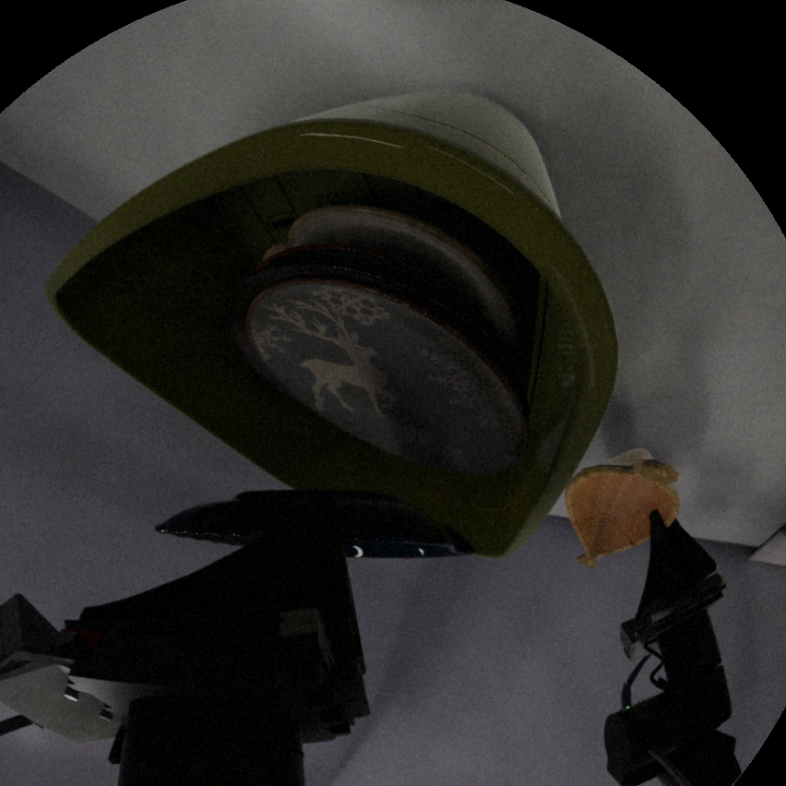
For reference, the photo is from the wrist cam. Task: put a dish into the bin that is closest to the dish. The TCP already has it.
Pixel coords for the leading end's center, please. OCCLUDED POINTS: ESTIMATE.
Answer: [341, 506]
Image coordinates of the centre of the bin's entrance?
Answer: [326, 465]
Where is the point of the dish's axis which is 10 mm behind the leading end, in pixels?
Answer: [340, 520]
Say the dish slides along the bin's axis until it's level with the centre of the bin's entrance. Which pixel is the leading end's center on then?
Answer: [352, 479]
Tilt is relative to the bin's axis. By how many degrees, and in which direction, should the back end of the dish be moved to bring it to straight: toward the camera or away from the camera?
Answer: 5°, away from the camera
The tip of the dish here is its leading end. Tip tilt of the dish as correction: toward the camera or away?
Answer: As correction, the tip should be tilted 5° toward the camera.
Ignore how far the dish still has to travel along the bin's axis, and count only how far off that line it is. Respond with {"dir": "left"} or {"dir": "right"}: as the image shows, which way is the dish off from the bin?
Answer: {"dir": "right"}
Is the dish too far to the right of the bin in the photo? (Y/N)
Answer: Y
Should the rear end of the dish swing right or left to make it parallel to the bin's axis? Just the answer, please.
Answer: left
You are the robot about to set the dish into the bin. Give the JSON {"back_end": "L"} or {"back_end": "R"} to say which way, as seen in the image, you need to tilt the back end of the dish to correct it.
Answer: {"back_end": "L"}
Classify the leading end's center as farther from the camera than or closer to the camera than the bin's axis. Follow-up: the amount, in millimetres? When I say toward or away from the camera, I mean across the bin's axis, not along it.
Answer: Hard to tell from this view: probably between 2.0 mm farther and 16.0 mm farther. A closer look or another angle would help.
